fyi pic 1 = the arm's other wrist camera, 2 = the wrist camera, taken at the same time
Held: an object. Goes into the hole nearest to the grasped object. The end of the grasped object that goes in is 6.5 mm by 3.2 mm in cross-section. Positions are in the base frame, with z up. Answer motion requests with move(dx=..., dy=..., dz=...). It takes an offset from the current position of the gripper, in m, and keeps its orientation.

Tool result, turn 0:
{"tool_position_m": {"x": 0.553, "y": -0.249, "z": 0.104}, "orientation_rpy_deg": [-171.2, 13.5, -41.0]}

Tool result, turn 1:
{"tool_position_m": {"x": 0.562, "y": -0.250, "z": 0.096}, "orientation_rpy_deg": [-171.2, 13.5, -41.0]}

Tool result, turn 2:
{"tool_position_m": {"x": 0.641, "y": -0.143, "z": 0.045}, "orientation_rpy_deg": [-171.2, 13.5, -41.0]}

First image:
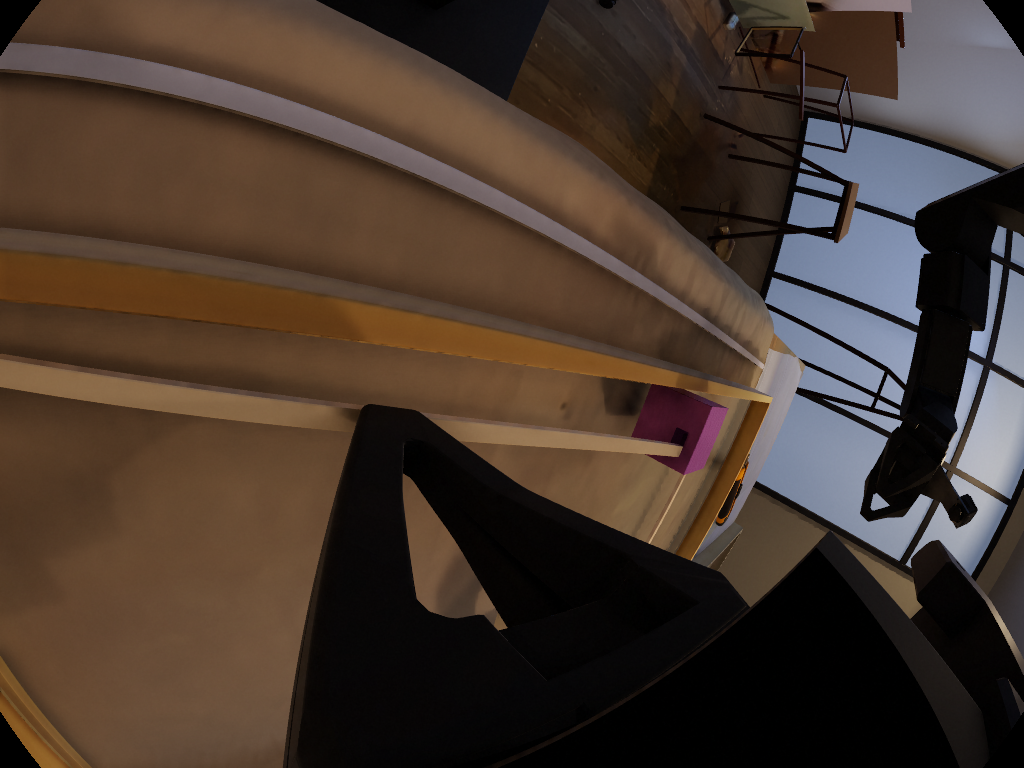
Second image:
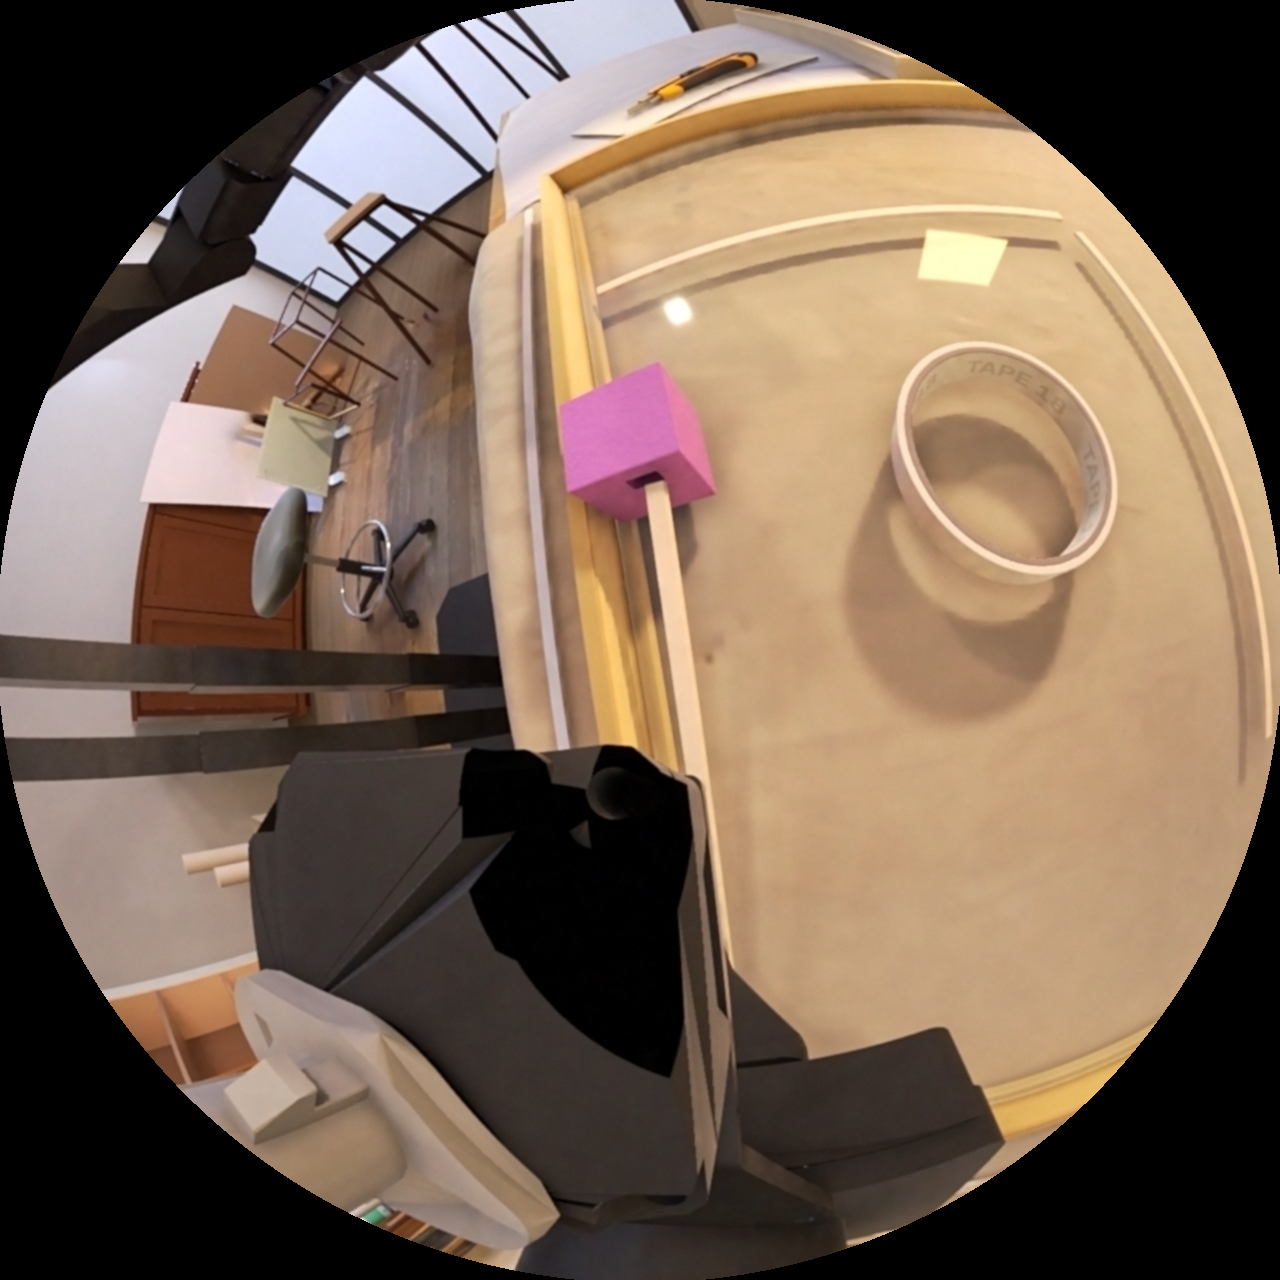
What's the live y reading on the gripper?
-0.143 m
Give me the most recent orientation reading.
[-171.2, 13.5, -41.0]
